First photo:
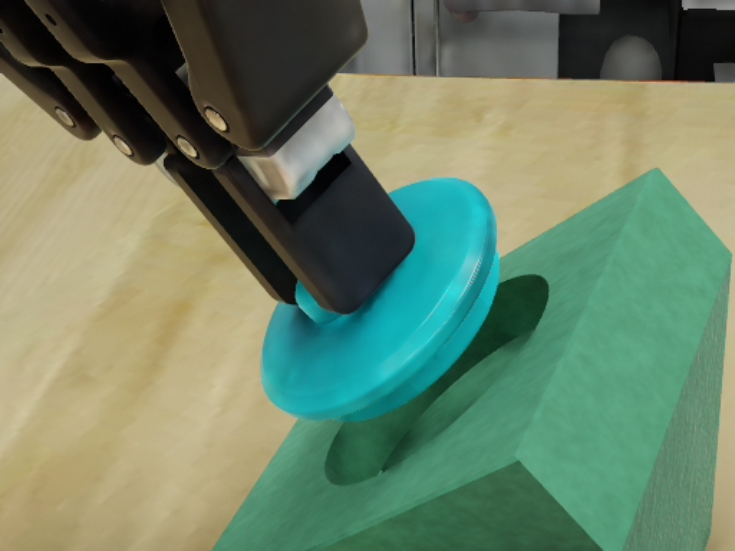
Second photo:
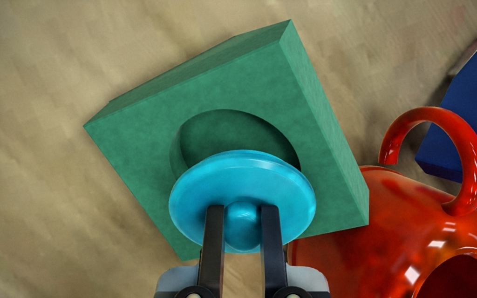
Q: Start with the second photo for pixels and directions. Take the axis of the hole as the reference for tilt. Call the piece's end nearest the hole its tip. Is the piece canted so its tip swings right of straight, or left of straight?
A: Left

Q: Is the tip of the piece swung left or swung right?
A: It's swung left.

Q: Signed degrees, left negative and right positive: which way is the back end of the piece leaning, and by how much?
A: +17°

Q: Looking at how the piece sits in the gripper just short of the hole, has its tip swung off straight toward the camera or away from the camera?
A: Its tip has swung 3° toward the camera.

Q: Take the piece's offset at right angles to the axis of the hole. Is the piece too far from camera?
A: No

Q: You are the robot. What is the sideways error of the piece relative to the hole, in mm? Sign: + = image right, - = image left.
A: +7.3 mm

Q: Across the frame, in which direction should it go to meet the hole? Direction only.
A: left
